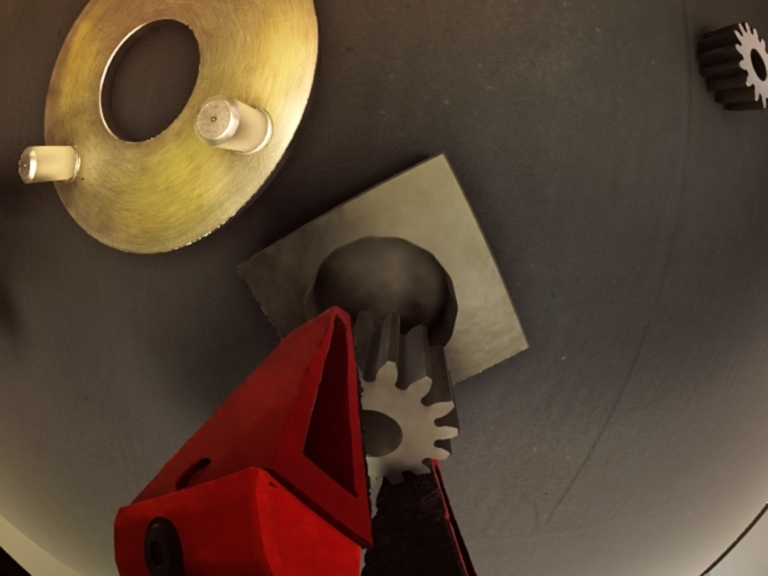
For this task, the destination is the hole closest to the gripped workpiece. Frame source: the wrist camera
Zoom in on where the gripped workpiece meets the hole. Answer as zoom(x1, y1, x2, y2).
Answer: zoom(220, 10, 650, 440)
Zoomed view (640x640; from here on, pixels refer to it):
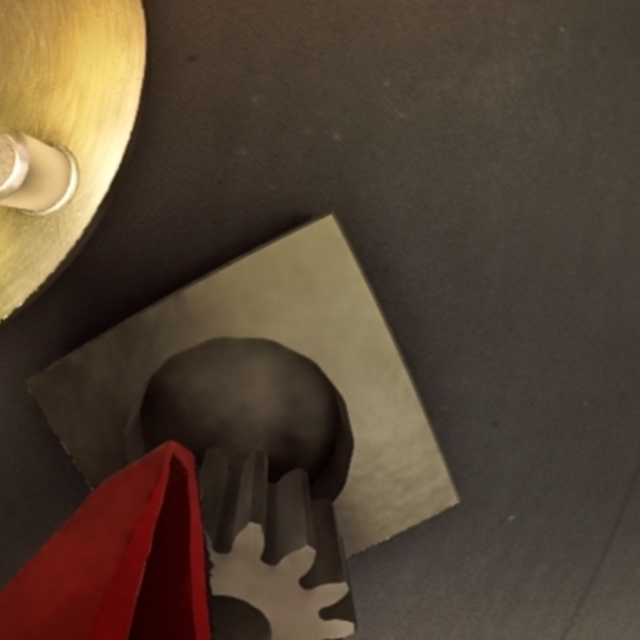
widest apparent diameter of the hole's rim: 228 px
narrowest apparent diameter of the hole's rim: 212 px

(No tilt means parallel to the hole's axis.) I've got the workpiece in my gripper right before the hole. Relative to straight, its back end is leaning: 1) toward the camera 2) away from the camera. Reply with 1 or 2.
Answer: 2

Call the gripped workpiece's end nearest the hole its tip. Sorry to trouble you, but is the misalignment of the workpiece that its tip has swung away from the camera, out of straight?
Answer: No
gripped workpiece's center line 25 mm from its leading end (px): (221, 629)
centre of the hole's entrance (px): (238, 451)
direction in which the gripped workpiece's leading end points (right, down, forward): [0.06, -0.34, 0.94]
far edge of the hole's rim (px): (234, 550)
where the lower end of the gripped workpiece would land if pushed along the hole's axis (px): (234, 529)
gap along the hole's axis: 0.5 cm

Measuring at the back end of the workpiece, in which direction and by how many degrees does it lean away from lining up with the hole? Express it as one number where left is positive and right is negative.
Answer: +3°

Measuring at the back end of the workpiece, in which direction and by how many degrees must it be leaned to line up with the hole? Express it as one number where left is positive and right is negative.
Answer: -3°

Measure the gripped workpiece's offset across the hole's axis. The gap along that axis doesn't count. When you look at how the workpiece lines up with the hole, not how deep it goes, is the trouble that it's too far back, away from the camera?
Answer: Yes
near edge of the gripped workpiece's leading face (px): (237, 444)
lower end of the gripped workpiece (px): (233, 542)
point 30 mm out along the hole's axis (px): (235, 529)
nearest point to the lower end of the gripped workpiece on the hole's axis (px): (238, 462)
